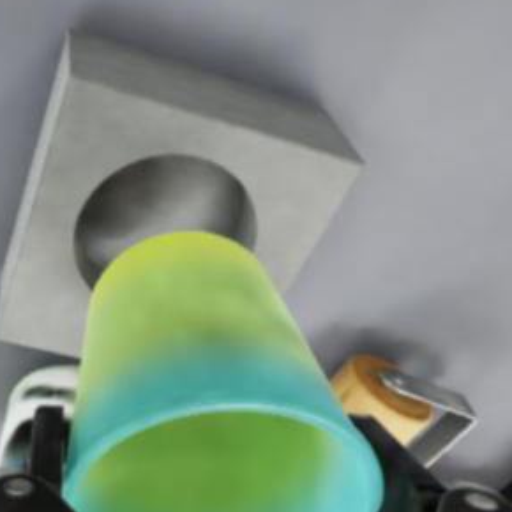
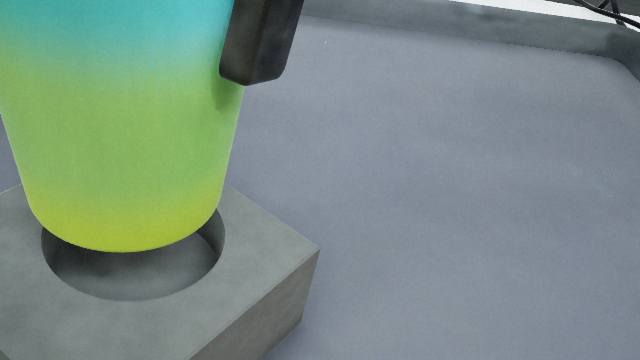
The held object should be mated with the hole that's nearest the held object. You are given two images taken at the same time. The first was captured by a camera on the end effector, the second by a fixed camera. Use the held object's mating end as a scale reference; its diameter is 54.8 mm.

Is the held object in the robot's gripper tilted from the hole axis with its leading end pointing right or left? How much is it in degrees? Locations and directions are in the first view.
right, 1°
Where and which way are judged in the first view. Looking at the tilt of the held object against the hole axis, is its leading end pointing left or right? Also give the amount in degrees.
right, 1°
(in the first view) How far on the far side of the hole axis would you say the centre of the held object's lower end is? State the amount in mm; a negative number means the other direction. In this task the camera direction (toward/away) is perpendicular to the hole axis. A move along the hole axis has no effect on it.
7.7
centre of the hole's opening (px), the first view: (164, 242)
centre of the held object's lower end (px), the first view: (178, 308)
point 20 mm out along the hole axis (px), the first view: (171, 279)
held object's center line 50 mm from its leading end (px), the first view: (200, 432)
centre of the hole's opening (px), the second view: (136, 231)
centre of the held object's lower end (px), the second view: (128, 190)
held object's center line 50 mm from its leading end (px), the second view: (123, 26)
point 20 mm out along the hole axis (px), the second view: (136, 183)
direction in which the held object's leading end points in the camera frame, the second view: [-0.17, 0.77, 0.62]
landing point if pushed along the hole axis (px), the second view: (129, 248)
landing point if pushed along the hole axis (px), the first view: (169, 263)
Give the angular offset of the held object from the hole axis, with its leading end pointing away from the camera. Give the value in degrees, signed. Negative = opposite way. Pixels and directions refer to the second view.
-1
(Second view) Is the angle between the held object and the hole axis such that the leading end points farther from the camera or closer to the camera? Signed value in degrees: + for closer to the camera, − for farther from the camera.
1
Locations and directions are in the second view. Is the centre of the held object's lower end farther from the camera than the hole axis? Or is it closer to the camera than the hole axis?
closer
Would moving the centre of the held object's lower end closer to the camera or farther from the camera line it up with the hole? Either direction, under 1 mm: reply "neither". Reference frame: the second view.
farther
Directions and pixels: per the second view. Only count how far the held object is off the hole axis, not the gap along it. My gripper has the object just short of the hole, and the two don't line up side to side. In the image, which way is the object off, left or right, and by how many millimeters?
Left, 2.2 mm
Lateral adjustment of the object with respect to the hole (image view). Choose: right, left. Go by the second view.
Right
